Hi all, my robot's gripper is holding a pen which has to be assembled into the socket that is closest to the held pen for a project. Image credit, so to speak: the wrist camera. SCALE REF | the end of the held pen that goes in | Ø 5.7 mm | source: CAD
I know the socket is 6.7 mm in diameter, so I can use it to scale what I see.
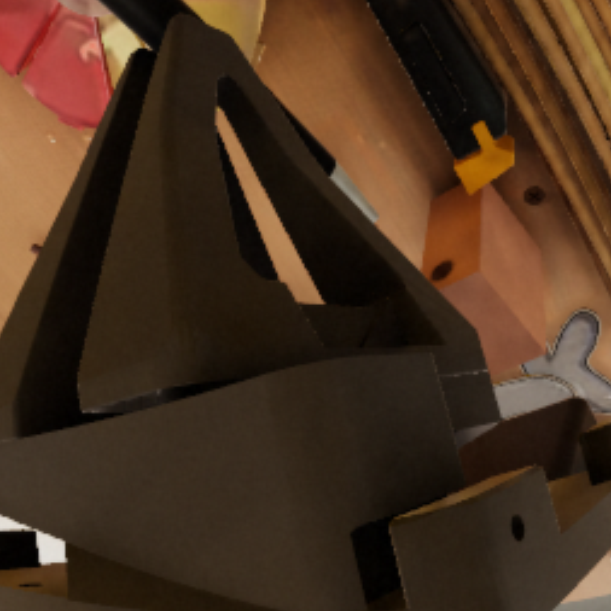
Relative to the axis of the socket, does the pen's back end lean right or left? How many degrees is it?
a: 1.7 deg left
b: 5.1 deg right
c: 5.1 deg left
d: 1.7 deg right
c

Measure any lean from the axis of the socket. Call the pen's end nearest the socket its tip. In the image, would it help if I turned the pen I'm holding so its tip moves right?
No

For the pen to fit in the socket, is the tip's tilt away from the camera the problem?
Yes

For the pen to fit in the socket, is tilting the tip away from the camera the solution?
No
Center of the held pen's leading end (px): (376, 220)
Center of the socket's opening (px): (441, 270)
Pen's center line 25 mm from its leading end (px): (309, 158)
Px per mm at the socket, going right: 3.9
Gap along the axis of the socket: 24.5 mm
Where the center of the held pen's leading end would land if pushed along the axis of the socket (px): (432, 285)
